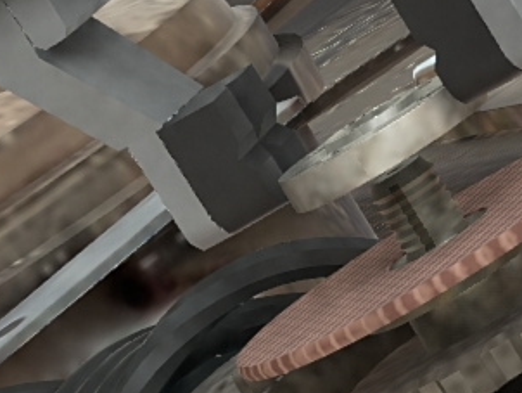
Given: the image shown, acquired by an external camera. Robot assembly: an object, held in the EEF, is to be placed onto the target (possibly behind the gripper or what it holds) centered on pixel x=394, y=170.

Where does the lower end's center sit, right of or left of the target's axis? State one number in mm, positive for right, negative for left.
0.9
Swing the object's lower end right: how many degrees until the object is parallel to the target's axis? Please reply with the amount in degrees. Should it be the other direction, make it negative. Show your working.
Lower end at (392, 154)
10 mm back along its center line: (353, 90)
If it were straight, that would be at (353, 91)
The difference has a component of 0.4 px right
At about 7.5 px/mm, that's 0.4 / 7.5 = 0.1 mm
Its top leans asin(0.1 / 10) = 1° that way, so its lower end points left
So: 1
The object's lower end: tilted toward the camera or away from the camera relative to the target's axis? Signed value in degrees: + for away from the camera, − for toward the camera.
0
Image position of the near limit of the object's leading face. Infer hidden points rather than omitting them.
(398, 163)
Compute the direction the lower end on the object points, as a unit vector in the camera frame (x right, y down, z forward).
[0.53, 0.85, 0.08]
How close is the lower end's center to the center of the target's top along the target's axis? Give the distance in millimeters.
1.6 mm
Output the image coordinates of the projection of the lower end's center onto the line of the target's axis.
(388, 159)
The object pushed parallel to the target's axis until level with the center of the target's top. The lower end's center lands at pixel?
(398, 164)
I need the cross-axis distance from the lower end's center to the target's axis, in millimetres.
3.3 mm
